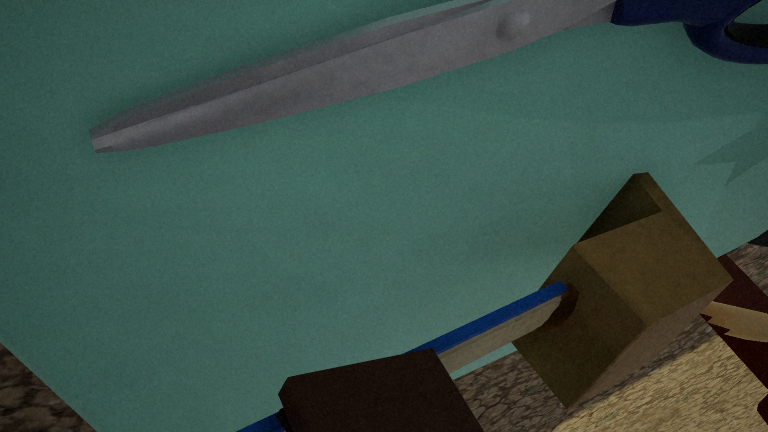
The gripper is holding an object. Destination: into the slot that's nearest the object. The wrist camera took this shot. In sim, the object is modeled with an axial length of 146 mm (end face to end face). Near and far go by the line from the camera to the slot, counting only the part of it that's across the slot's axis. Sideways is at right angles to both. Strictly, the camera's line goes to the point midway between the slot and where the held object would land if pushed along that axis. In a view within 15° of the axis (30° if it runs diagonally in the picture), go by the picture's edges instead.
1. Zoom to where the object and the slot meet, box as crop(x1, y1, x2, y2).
crop(440, 210, 620, 390)
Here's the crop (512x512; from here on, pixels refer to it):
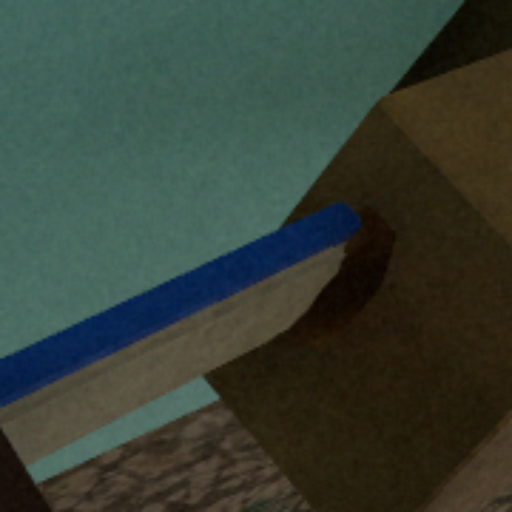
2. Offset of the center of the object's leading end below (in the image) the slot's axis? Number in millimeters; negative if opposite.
-1.7
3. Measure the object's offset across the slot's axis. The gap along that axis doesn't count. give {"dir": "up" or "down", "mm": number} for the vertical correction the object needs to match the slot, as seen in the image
{"dir": "down", "mm": 1.7}
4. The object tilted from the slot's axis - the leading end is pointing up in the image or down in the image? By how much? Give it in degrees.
Up, 1.5°
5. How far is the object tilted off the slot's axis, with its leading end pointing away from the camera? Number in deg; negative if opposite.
+0.5
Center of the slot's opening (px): (334, 279)
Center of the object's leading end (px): (319, 261)
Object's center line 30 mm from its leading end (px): (58, 388)
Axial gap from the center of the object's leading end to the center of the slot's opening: 0.8 mm
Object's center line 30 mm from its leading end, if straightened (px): (51, 378)
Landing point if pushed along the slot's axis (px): (325, 258)
